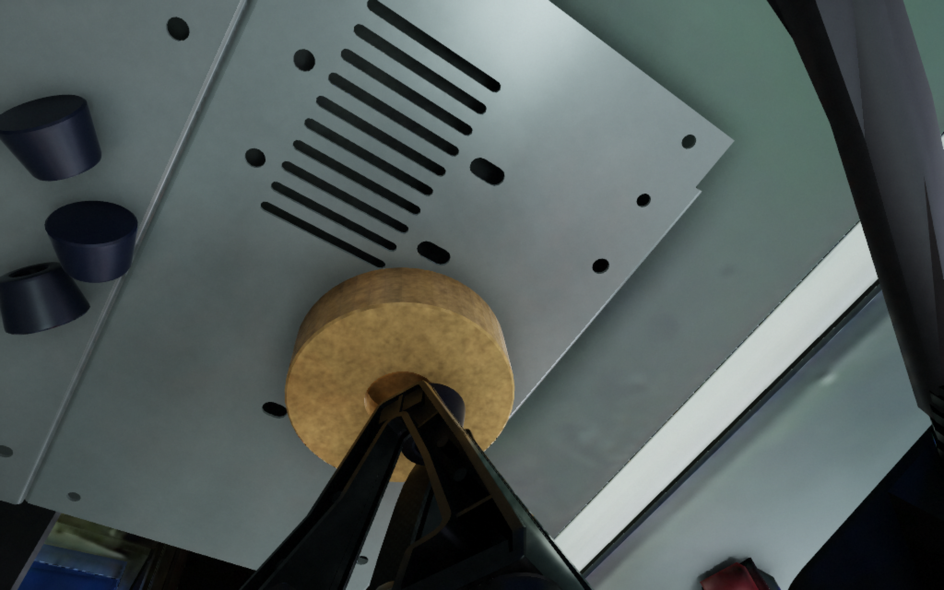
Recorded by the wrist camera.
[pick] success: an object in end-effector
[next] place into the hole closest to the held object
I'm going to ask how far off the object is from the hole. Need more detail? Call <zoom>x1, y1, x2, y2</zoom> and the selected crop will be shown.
<zoom>290, 270, 530, 510</zoom>
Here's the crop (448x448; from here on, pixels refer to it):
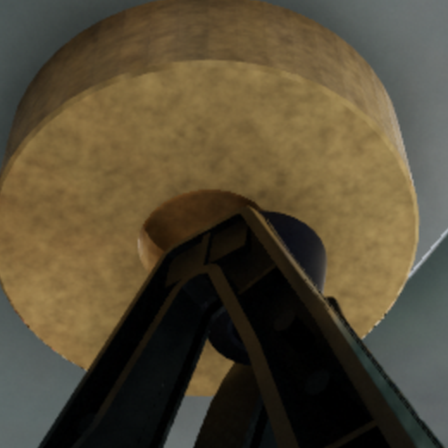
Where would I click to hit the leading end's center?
[259, 261]
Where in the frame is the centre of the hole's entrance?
[208, 245]
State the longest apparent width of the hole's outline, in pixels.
139 px
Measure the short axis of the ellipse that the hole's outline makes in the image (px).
108 px
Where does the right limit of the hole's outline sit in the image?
[277, 242]
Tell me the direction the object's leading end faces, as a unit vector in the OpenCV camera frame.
[-0.08, -0.52, 0.85]
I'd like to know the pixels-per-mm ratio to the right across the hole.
7.1
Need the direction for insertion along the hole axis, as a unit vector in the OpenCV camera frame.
[-0.10, -0.50, 0.86]
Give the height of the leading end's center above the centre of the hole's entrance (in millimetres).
7.1 mm
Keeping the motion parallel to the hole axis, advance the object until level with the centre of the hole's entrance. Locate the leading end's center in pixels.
[257, 228]
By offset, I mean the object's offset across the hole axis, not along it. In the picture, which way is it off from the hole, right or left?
right
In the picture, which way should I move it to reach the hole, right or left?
left
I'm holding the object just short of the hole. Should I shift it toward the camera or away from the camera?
I should shift it away from the camera.
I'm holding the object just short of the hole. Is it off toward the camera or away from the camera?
It's off toward the camera.
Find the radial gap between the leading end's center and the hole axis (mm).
7.4 mm
